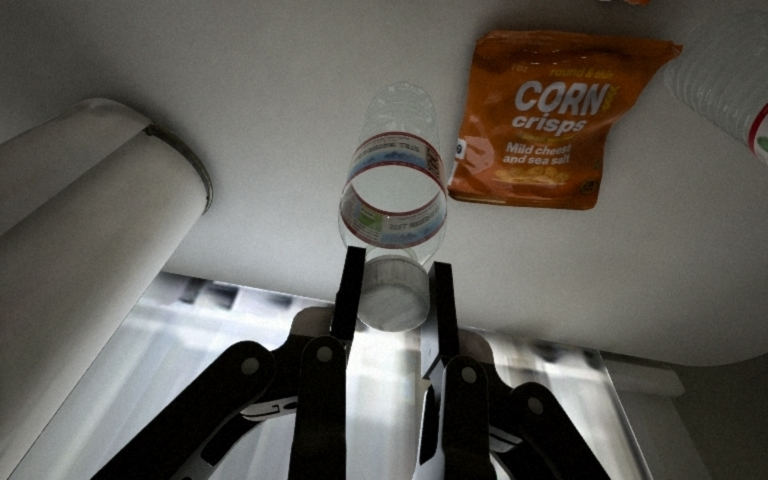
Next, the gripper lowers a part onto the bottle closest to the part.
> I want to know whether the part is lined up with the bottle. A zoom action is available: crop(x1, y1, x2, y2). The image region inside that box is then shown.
crop(320, 130, 600, 410)
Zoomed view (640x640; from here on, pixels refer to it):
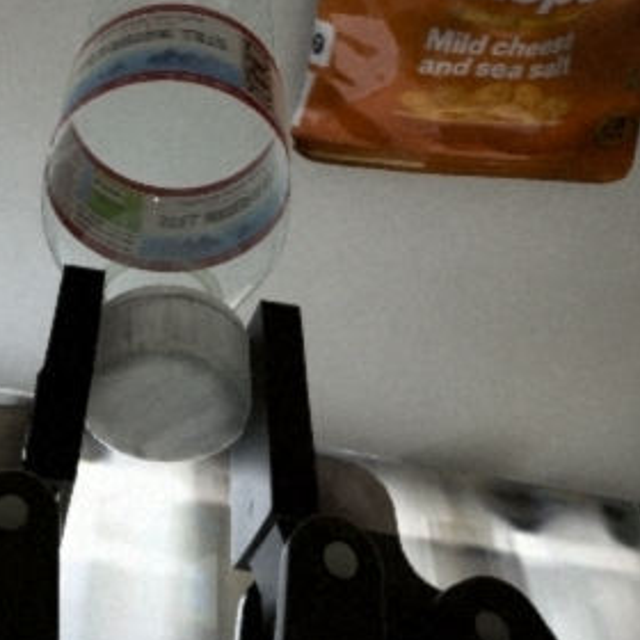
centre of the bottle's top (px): (156, 303)
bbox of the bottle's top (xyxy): [90, 256, 223, 345]
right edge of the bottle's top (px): (223, 309)
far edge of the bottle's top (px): (153, 345)
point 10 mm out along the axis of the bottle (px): (153, 338)
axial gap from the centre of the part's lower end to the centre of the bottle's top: 30.6 mm
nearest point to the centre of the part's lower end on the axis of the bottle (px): (146, 420)
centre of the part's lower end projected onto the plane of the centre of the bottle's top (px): (175, 228)

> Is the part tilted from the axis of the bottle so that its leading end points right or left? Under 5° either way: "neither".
neither

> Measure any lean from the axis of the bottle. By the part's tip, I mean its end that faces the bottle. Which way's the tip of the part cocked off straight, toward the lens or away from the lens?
Away

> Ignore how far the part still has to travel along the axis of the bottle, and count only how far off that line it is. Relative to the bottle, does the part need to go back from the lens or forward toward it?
Back from the lens, 23.3 mm.

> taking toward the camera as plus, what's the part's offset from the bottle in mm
+23.3 mm
